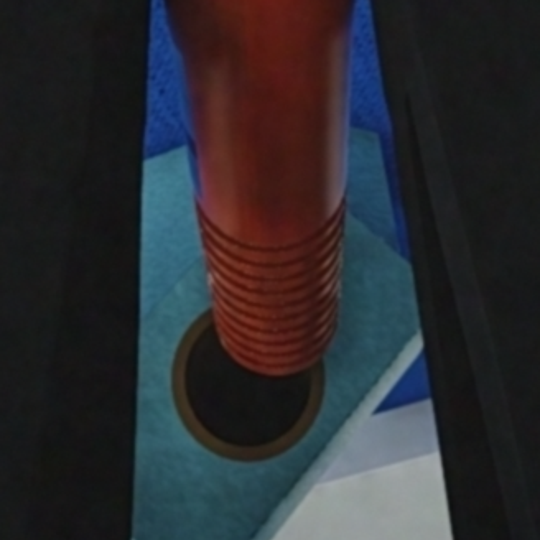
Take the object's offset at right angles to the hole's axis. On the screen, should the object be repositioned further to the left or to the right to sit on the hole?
It should be repositioned further to the left.

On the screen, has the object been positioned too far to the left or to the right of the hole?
It has been positioned too far to the right.

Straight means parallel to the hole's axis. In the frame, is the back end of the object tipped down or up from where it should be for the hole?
up

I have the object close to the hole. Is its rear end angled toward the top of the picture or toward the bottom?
Top

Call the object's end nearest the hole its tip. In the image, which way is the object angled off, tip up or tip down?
Tip down

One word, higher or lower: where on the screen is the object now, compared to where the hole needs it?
higher

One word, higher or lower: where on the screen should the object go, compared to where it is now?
lower
